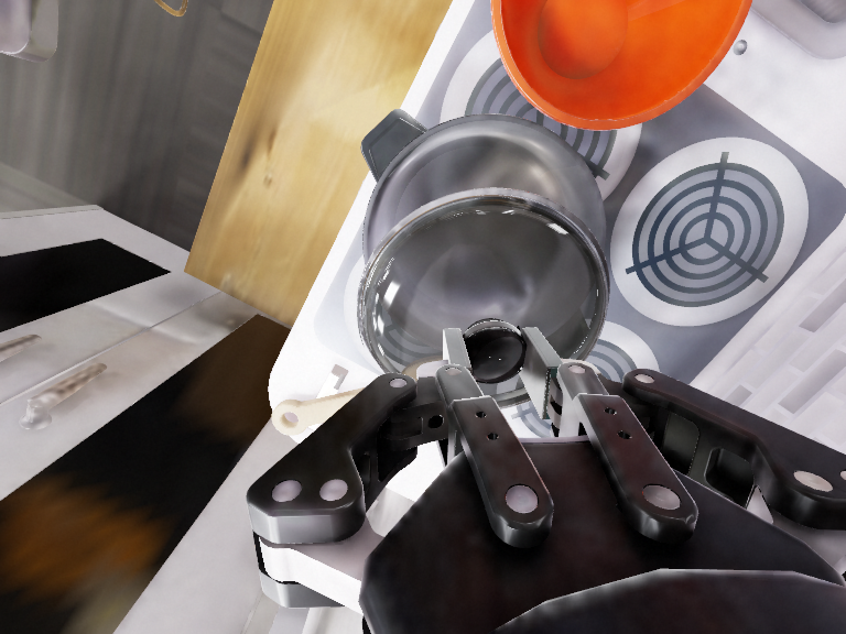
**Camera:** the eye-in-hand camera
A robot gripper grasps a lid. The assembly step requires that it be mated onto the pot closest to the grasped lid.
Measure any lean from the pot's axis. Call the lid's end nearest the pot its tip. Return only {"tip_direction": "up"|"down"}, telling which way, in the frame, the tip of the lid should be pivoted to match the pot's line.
{"tip_direction": "down"}

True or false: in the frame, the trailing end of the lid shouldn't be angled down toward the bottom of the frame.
True

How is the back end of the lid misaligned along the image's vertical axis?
Tilted down

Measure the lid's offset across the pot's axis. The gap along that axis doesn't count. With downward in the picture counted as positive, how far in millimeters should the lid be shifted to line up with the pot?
-29.7 mm

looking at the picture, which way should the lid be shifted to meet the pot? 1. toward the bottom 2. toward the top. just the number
2

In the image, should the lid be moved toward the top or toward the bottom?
Top

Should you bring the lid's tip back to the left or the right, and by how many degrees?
The right, 3°

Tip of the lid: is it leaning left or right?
Left.
